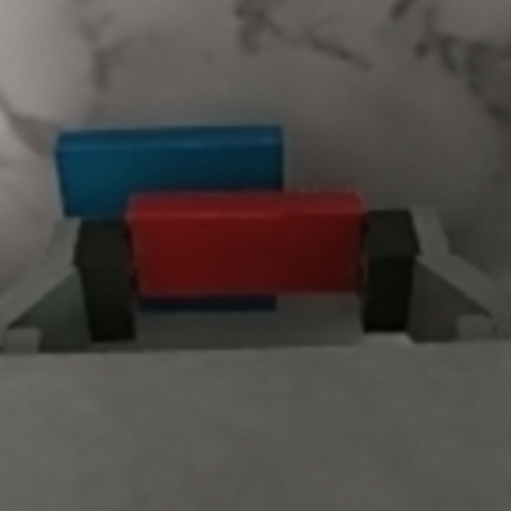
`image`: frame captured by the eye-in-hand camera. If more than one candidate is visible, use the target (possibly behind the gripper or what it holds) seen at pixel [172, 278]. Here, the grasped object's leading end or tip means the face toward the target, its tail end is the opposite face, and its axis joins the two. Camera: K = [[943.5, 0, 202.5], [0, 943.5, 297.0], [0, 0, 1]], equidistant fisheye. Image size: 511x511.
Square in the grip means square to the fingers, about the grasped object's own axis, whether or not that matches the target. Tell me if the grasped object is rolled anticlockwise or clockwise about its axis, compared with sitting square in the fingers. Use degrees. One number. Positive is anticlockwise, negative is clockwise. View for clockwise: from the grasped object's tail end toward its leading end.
-1.1

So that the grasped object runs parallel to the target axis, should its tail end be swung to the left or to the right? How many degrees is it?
0.2 degrees right

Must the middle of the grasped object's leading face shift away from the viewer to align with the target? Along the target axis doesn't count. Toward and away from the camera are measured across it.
Yes

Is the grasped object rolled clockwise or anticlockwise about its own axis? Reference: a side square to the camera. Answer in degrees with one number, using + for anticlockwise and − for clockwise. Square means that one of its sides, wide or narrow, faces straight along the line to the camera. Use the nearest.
-1.1

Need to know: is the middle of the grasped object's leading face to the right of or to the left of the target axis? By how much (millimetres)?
15 mm right

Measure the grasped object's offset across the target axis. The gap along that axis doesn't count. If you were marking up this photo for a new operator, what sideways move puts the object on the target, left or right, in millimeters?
Left, 15 mm

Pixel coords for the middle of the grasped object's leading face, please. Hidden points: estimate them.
(245, 232)

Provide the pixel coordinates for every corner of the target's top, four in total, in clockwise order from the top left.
(61, 242), (278, 238), (276, 312), (73, 316)

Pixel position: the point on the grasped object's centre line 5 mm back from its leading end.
(246, 248)

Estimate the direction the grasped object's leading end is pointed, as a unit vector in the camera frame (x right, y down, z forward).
[0.02, -0.66, 0.75]

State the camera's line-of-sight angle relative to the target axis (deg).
41.1

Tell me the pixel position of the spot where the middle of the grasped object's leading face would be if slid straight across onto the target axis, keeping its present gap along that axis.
(171, 292)

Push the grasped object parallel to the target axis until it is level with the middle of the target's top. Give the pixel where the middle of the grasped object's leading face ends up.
(245, 218)

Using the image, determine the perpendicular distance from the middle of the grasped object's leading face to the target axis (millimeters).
21
